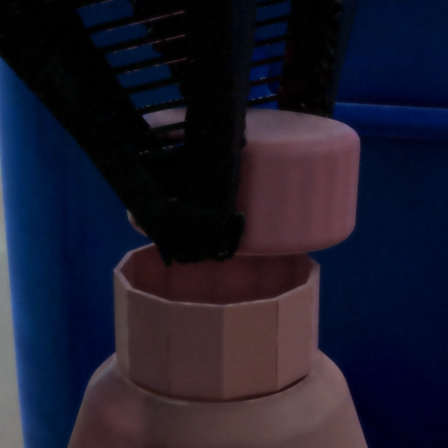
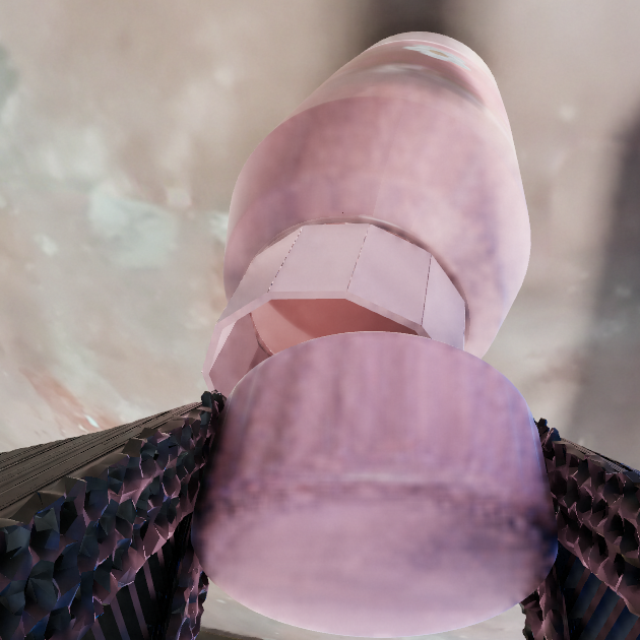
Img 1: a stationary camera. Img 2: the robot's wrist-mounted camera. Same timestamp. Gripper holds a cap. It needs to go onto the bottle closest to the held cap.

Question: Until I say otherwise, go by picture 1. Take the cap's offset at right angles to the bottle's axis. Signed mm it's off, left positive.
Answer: -5.7 mm
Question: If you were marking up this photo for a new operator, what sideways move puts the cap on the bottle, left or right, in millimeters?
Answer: Left, 5.7 mm
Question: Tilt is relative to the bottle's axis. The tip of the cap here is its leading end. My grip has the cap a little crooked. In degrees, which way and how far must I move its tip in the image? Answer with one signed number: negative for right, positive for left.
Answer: -2.6°
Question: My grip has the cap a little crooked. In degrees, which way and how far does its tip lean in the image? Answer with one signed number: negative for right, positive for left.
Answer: 2.6°
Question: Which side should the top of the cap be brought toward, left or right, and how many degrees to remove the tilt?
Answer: Left, 2.6°
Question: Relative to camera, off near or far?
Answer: Far
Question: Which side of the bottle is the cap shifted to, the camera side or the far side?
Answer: The far side, 8.3 mm.
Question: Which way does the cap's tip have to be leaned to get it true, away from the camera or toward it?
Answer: Away
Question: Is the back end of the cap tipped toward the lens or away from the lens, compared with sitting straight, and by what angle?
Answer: Away from the lens, 6.0°
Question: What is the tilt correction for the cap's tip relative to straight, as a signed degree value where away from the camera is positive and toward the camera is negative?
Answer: +6.0°
